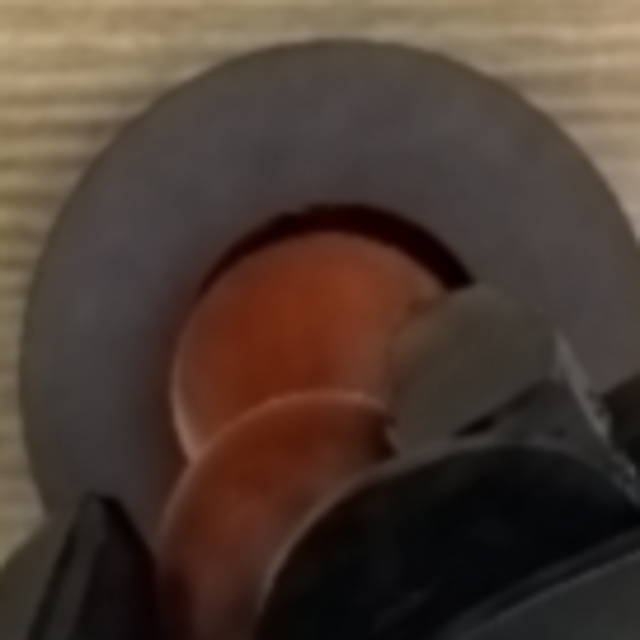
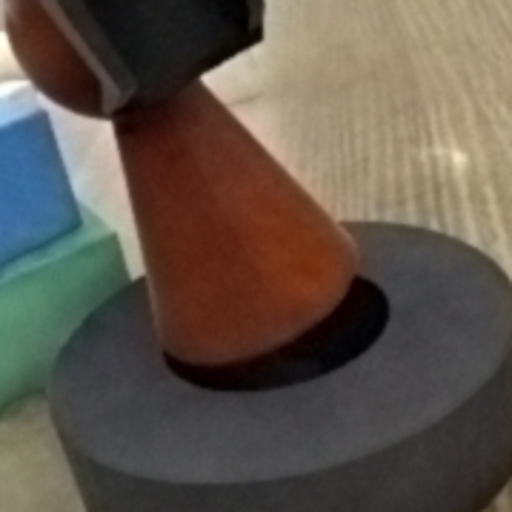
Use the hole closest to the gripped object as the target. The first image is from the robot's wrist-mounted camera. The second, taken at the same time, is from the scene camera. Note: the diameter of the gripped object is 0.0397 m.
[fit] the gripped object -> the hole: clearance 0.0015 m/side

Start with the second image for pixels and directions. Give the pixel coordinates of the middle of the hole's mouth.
(274, 324)
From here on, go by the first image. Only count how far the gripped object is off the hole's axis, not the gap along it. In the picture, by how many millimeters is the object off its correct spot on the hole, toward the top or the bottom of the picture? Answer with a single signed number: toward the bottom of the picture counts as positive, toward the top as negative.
+1.8 mm
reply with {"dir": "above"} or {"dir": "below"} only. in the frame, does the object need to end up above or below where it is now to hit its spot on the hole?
{"dir": "above"}
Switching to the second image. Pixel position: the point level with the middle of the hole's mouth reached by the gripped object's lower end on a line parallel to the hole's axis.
(265, 323)
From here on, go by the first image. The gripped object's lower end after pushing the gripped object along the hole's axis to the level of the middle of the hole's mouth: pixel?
(331, 380)
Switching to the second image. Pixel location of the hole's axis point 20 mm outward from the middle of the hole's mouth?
(251, 227)
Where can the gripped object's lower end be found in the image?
(258, 295)
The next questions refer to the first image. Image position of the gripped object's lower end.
(326, 384)
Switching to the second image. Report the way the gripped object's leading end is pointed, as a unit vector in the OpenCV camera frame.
[0.42, 0.77, 0.47]
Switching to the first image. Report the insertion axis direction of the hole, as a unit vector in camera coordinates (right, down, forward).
[0.07, 0.19, 0.98]
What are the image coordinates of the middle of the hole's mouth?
(337, 366)
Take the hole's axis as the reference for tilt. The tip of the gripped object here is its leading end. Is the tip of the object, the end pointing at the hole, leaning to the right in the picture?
No
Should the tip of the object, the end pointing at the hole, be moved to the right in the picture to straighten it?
Yes
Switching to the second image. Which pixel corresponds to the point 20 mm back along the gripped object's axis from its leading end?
(211, 206)
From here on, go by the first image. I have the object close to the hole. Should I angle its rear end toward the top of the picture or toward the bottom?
Top
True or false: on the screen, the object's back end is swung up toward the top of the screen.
False
